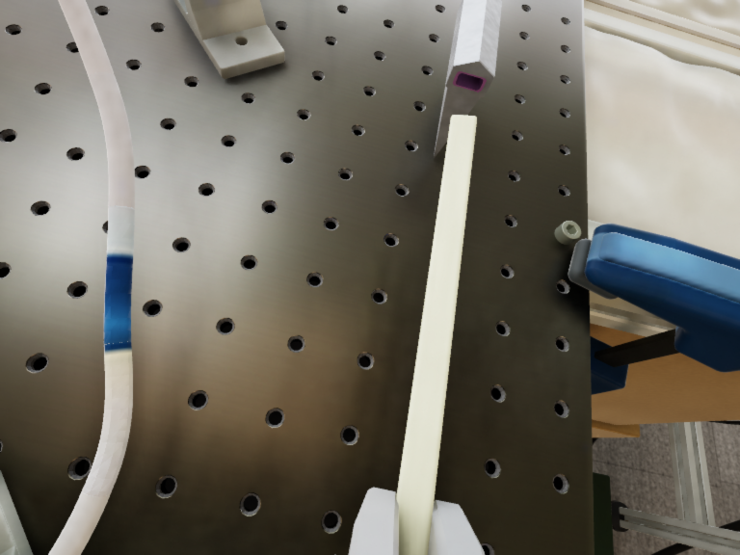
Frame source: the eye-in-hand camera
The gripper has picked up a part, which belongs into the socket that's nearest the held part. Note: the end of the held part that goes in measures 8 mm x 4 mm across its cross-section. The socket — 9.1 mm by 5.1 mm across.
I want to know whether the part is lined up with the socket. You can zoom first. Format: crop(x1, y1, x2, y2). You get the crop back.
crop(350, 0, 580, 230)
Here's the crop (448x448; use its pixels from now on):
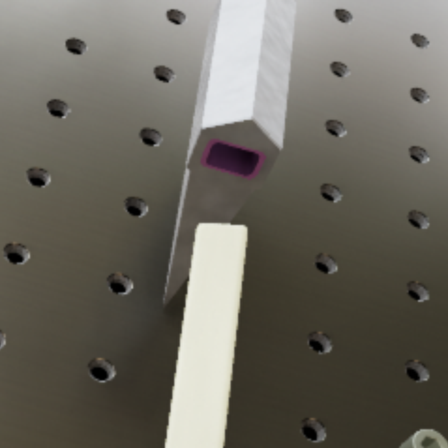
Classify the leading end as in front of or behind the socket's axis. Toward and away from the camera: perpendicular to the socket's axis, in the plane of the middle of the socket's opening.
in front
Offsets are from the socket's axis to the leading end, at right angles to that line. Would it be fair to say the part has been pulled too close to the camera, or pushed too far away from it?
pulled
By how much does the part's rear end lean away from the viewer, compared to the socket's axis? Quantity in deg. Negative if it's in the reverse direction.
+3
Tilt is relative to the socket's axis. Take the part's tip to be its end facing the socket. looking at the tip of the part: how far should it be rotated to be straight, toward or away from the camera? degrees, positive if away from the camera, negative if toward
+3°
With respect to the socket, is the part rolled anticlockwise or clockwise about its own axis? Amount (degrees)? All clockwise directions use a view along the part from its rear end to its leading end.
15° anticlockwise
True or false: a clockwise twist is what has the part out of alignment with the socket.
False
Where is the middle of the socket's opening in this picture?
[232, 159]
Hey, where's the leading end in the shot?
[221, 230]
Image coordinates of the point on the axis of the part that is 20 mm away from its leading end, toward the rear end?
[208, 332]
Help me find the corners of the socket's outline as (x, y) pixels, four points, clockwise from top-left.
[214, 141], [261, 154], [250, 177], [204, 163]
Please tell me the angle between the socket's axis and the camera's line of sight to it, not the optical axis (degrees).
39
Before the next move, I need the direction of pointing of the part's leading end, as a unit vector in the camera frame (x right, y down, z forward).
[0.18, -0.92, 0.36]
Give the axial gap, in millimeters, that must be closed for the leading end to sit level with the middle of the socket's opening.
27 mm
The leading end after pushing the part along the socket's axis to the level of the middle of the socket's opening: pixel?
[236, 117]
